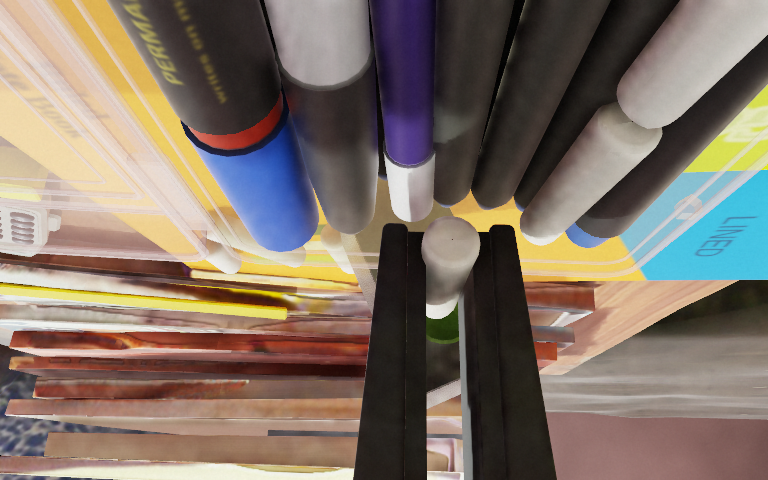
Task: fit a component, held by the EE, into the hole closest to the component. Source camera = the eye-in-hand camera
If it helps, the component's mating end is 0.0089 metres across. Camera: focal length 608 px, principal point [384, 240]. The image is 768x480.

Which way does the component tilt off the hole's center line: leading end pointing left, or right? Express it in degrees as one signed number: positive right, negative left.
0
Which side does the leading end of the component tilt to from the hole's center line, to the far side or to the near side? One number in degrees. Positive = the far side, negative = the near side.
0
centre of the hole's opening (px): [443, 309]
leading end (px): [435, 300]
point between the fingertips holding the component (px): [443, 261]
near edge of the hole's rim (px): [434, 338]
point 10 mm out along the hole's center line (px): [447, 297]
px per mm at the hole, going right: 4.6
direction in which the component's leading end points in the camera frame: [0.01, 0.35, 0.94]
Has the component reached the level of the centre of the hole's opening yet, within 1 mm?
no
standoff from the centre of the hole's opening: 5.3 mm
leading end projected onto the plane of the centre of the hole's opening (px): [434, 307]
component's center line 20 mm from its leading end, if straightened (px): [444, 271]
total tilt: 0 degrees
